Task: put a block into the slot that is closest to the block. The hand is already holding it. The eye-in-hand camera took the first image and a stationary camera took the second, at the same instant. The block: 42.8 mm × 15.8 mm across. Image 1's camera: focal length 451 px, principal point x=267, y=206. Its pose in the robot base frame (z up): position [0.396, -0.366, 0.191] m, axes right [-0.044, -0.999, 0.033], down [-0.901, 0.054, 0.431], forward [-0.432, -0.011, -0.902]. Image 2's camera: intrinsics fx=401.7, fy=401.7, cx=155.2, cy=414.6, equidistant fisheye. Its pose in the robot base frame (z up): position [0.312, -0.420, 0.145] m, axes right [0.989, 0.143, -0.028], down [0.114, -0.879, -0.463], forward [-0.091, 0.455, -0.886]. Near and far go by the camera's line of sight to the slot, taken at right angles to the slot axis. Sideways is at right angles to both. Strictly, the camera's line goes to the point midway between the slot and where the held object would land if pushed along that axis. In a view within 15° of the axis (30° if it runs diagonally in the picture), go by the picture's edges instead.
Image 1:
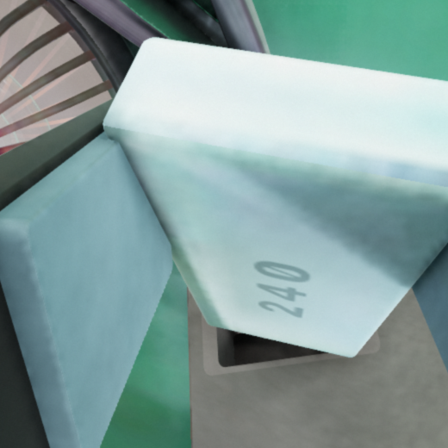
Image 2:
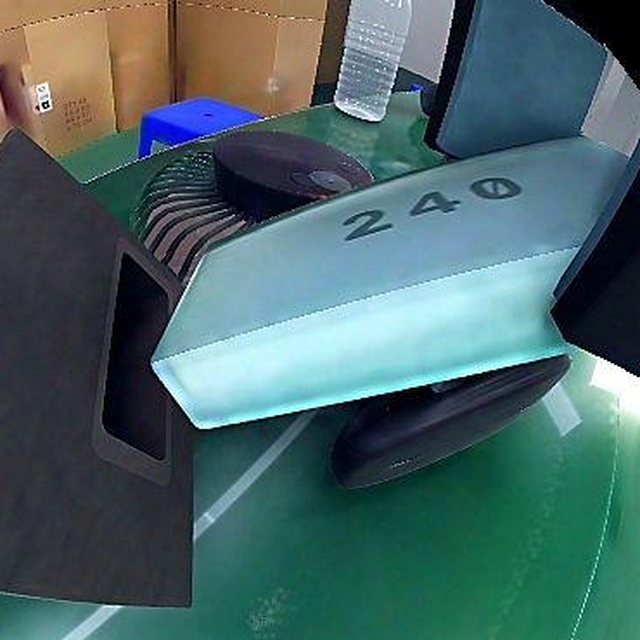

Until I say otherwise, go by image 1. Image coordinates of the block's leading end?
x=284, y=315
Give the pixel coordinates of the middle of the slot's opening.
x=287, y=328
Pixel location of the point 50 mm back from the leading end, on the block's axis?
x=288, y=244
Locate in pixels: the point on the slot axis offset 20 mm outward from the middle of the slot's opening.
x=282, y=310
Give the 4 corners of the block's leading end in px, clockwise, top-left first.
x=220, y=274, x=362, y=305, x=355, y=359, x=205, y=325
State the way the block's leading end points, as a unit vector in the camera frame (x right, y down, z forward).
[0.02, 0.48, 0.88]
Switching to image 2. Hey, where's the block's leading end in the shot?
x=202, y=322
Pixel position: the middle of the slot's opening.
x=142, y=346
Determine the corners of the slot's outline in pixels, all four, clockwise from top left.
x=123, y=249, x=168, y=294, x=165, y=463, x=100, y=429
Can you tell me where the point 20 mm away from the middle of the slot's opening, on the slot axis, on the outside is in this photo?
x=228, y=309
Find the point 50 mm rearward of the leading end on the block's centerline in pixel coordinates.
x=469, y=242
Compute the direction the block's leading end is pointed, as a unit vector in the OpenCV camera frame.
[-0.79, 0.18, 0.59]
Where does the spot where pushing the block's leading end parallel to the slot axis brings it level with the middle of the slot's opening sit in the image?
x=143, y=347
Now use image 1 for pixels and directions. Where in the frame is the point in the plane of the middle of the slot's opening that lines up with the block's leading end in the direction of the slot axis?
x=287, y=327
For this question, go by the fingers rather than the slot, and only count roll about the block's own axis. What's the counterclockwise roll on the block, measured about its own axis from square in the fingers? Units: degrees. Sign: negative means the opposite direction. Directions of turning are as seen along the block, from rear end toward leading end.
-11.0
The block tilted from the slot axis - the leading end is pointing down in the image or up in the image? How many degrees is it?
Up, 0.5°
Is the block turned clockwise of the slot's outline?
Yes.
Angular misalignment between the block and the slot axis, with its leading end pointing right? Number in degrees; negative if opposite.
-5.2
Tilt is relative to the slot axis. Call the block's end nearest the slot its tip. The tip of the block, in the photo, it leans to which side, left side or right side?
left
